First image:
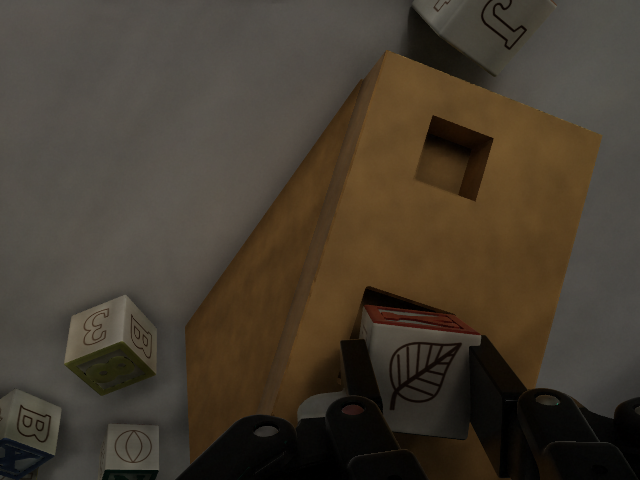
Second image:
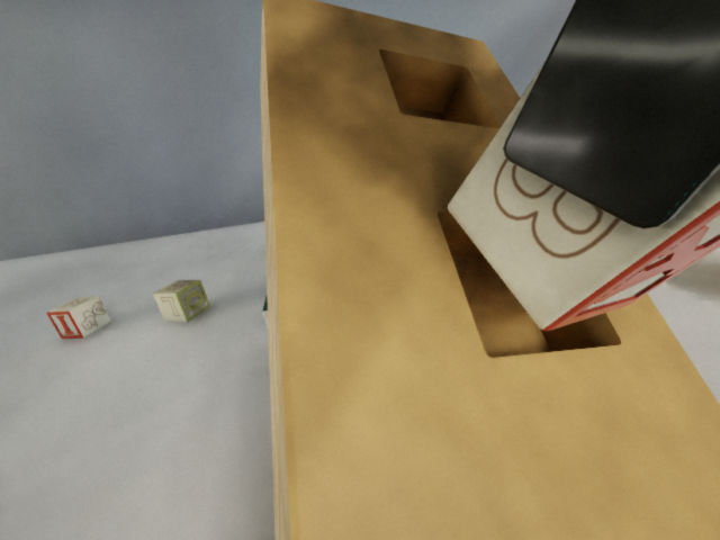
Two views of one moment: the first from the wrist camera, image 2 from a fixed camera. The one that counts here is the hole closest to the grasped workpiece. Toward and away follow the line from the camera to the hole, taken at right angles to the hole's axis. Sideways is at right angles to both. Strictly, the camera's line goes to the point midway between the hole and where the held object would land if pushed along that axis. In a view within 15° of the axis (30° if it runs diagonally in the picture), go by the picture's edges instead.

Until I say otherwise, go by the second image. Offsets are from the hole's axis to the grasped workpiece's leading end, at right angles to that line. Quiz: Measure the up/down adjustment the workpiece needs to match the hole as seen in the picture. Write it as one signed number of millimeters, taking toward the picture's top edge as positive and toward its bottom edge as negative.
-1.6 mm

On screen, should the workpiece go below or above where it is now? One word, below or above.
below

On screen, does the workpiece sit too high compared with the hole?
Yes

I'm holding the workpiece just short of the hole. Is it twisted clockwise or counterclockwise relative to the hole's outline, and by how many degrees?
Counterclockwise, 11.6 degrees.

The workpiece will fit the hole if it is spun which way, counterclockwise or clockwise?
clockwise

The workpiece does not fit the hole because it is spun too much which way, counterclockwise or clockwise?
counterclockwise

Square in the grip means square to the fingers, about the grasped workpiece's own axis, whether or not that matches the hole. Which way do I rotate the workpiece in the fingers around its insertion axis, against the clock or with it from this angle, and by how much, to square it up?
Against the clock, 9.2°

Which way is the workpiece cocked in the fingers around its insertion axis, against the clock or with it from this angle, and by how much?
With the clock, 9.2°

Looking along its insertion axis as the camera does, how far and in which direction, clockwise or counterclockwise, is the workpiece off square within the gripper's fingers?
It's 9.2° clockwise off square in the fingers.

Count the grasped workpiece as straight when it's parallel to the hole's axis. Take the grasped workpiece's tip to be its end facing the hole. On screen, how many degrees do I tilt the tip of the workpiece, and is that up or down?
4.5°, up

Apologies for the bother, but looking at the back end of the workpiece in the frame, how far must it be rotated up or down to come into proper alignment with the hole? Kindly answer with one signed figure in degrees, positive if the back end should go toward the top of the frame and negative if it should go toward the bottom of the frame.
-4.5°

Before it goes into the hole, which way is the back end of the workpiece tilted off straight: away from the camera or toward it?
The back end is tilted 10.3° away from the camera.

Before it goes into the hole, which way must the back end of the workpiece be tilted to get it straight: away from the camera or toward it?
The back end must be tilted 10.3° toward the camera.

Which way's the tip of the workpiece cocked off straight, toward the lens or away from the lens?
Toward
